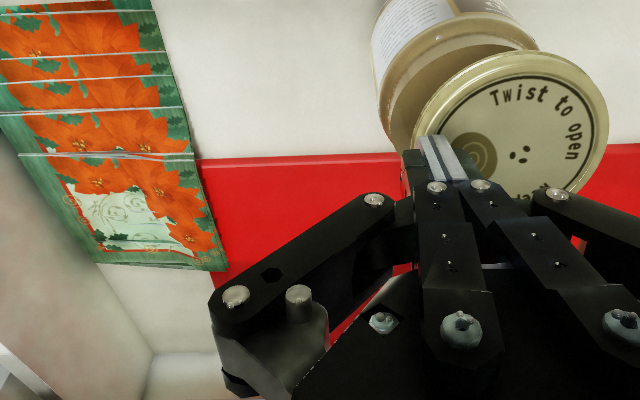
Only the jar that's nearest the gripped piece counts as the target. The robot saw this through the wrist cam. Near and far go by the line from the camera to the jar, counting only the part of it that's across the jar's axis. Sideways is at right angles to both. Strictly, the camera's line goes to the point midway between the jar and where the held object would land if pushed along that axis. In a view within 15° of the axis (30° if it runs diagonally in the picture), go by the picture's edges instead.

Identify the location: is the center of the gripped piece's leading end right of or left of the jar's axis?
right
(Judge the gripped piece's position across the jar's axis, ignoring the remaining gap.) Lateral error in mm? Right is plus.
7.8 mm
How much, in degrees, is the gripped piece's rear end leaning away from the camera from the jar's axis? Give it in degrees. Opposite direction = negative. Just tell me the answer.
-8.0
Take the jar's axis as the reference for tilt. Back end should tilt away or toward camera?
away
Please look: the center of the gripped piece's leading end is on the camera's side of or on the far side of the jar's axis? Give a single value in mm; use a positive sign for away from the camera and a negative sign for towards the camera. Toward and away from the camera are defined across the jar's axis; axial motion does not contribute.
6.2
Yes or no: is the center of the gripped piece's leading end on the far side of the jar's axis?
yes
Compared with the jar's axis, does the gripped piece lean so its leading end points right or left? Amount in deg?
left, 4.9°
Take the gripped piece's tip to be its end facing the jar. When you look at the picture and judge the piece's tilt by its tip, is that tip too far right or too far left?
The tip is too far left.
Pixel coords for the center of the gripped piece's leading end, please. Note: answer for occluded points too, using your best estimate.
(502, 143)
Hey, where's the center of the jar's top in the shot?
(469, 120)
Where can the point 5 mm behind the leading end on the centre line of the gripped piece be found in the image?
(507, 149)
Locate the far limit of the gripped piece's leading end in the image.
(532, 208)
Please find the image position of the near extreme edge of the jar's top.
(438, 57)
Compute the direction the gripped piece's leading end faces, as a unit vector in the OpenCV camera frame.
[0.02, -0.55, 0.84]
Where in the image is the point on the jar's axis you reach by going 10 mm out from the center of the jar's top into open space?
(474, 134)
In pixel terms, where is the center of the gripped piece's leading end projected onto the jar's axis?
(478, 141)
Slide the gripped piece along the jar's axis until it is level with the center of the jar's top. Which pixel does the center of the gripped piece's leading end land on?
(492, 122)
